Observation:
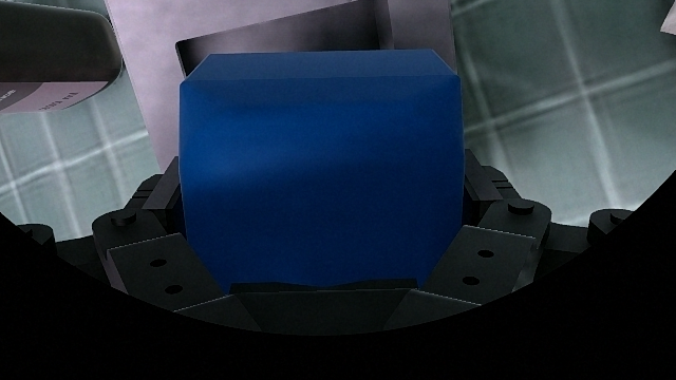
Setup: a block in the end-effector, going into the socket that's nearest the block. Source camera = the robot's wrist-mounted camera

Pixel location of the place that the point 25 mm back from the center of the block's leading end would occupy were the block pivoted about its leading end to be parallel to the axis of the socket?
x=344, y=193
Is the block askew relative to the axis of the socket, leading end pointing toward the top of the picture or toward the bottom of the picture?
Down
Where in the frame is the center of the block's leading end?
x=323, y=160
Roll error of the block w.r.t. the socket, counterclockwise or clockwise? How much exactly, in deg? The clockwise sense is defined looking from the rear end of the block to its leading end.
10° clockwise
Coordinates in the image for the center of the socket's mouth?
x=304, y=119
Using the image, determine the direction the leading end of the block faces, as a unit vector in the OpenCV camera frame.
[-0.02, -0.37, 0.93]
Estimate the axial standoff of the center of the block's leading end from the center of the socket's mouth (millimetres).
30.8
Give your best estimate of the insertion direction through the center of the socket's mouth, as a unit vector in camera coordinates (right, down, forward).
[-0.23, -0.39, 0.89]
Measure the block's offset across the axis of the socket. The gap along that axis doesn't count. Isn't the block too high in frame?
No
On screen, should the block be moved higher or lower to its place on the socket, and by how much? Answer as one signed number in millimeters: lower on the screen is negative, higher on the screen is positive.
+3.0 mm
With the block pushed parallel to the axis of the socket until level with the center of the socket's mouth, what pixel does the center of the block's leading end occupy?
x=304, y=128
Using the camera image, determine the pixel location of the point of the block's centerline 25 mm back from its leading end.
x=324, y=192
